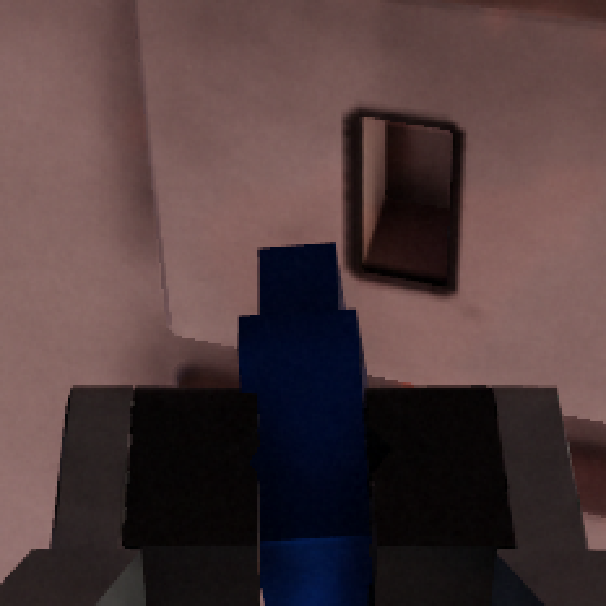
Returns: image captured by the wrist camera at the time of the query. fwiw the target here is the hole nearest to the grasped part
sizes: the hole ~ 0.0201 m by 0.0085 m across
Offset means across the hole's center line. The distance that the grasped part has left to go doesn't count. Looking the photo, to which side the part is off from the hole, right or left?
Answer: Left
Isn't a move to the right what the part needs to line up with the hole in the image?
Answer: Yes
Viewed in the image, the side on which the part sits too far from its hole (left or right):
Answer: Left
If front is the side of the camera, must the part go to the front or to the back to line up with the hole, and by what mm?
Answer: To the back, 2.2 mm.
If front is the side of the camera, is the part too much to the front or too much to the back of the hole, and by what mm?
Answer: Too much to the front, 2.2 mm.
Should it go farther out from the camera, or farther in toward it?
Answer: Farther out from the camera, 2.2 mm.
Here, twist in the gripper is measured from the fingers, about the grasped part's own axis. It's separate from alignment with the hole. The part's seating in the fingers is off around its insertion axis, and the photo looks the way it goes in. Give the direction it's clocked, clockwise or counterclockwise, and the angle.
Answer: counterclockwise, 7°
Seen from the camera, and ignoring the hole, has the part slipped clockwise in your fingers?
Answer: No
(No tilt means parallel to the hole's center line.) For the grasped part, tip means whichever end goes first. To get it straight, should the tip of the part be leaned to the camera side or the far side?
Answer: Lean it 4° to the camera side.
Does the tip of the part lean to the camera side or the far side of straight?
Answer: It leans to the far side, by 4°.
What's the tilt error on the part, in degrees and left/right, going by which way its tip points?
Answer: 16° left
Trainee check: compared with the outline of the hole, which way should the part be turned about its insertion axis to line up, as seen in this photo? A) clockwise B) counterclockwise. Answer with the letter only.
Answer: A
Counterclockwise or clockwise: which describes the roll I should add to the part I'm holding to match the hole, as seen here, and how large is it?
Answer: Clockwise, 6°.
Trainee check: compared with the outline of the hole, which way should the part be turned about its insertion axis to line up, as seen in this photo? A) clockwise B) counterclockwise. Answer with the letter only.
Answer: A
